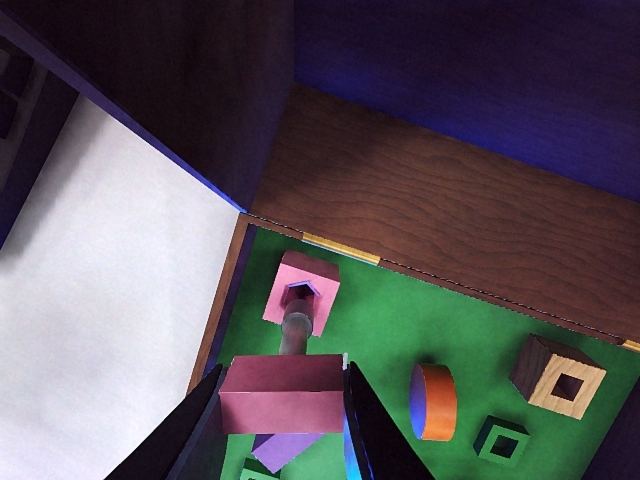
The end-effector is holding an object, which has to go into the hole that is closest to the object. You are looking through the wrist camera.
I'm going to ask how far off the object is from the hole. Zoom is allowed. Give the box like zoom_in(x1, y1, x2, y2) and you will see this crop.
zoom_in(250, 270, 360, 380)
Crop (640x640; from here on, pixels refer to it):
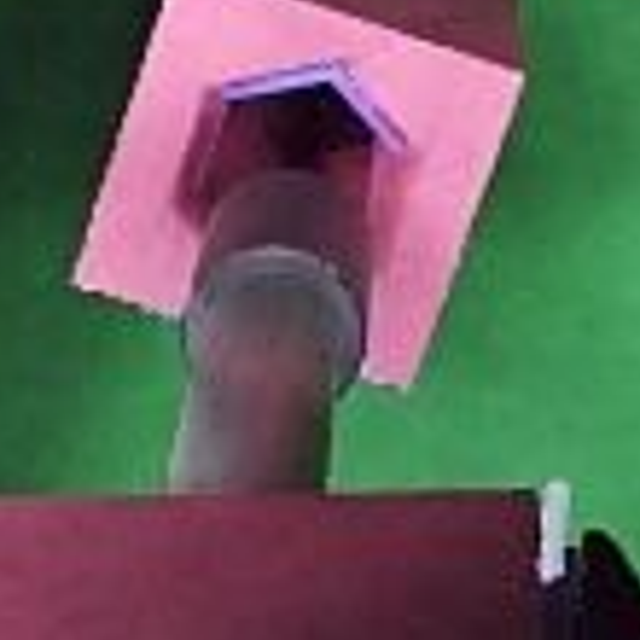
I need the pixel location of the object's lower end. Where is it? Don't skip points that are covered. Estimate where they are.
[288, 248]
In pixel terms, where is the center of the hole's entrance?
[296, 181]
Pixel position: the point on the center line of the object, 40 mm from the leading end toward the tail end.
[236, 557]
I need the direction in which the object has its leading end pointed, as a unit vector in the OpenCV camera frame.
[0.02, -0.21, 0.98]
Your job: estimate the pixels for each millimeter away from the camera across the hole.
13.2
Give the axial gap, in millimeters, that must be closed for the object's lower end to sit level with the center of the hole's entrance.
12 mm
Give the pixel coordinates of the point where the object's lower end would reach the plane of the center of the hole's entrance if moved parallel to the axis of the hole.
[300, 182]
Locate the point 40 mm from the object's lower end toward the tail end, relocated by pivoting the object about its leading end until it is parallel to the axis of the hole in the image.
[233, 563]
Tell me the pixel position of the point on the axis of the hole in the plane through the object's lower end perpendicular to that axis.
[284, 247]
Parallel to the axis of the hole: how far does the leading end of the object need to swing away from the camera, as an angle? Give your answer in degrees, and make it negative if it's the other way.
-1
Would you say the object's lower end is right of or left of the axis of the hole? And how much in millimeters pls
0 mm
